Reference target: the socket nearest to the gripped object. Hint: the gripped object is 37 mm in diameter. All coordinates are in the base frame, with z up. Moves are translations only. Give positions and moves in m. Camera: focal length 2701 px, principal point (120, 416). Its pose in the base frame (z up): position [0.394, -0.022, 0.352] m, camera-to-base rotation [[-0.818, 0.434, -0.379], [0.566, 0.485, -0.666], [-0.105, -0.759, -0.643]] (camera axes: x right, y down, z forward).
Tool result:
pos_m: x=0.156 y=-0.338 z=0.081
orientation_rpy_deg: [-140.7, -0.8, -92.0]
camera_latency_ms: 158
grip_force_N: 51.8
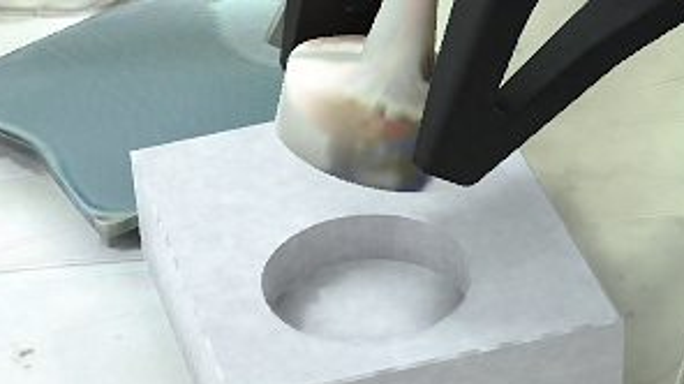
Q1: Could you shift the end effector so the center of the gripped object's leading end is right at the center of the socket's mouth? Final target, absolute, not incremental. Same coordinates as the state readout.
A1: x=0.160 y=-0.338 z=0.054
